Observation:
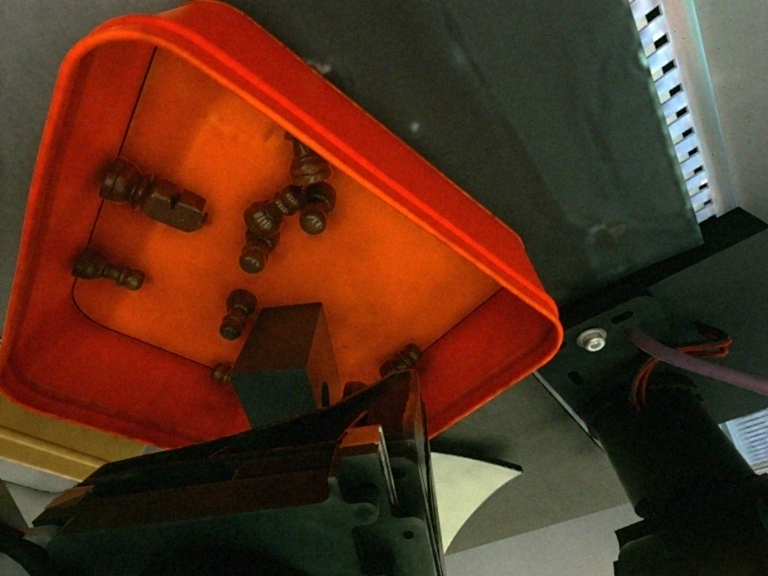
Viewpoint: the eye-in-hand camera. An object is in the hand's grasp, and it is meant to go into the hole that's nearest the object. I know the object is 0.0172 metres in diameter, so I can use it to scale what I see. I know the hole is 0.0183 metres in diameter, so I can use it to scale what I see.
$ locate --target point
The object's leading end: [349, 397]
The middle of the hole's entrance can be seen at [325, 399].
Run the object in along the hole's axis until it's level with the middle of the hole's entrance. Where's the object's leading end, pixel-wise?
[325, 400]

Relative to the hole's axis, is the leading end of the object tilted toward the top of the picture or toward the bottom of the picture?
up

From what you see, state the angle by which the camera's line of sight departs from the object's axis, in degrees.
66°

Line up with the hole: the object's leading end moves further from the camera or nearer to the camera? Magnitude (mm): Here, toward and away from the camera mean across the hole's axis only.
Hard to tell from this view: probably between 6.0 mm nearer and 4.0 mm further. I'd look again from closer, or from another side.

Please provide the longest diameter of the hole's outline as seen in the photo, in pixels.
37 px

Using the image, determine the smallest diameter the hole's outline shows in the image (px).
8 px

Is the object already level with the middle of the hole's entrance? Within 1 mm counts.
no

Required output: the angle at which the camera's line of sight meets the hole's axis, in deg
77°

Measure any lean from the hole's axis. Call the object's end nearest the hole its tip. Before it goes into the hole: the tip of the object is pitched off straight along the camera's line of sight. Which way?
Away from the lens

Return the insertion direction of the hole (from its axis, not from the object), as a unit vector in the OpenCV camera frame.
[-0.99, 0.11, 0.05]

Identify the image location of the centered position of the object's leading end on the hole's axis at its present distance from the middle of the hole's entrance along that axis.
[349, 396]

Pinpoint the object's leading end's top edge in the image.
[348, 380]
